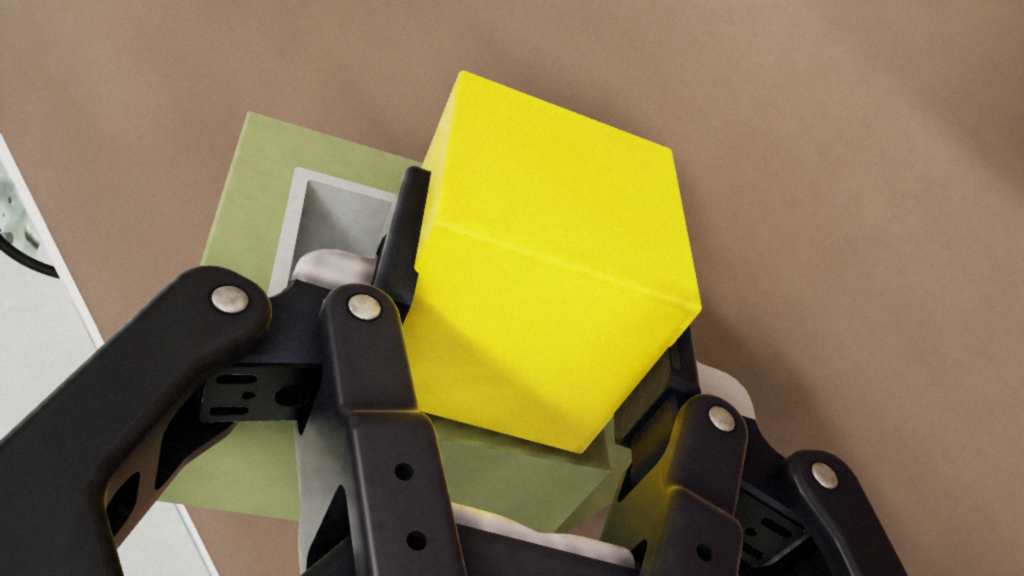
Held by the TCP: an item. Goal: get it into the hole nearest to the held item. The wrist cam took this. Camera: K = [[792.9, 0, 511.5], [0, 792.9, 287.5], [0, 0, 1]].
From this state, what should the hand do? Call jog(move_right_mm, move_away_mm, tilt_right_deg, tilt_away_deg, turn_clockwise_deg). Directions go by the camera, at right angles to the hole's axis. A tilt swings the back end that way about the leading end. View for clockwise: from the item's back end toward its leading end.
jog(-22.6, 8.4, 1, 1, -6)

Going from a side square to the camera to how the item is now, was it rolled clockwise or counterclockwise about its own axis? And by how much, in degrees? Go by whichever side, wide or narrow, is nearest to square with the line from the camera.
18 degrees counterclockwise

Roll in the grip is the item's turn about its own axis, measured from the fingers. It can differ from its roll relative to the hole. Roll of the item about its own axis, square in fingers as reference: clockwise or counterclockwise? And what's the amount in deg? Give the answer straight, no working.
1 degree counterclockwise
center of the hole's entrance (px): [403, 276]
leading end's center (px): [481, 339]
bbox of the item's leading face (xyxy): [358, 236, 582, 456]
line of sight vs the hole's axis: 47 degrees
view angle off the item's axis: 45 degrees
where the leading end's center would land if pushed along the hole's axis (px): [478, 344]
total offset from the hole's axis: 24 mm
